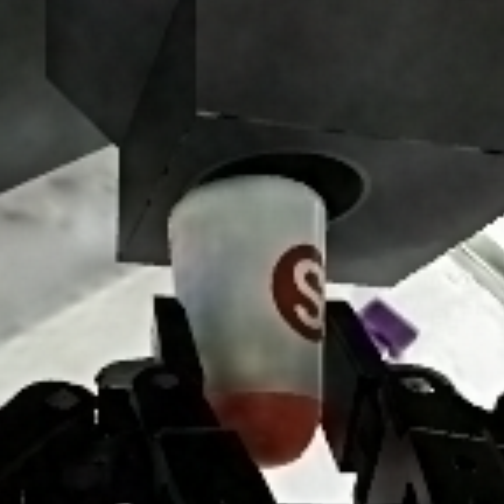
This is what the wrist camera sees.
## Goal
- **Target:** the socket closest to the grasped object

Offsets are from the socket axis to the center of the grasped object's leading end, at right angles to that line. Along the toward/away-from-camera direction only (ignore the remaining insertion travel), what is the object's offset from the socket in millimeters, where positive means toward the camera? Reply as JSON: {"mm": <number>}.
{"mm": 3}
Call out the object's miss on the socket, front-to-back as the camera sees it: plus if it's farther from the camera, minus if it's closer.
-3 mm
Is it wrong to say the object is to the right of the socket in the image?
Yes
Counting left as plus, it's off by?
6 mm
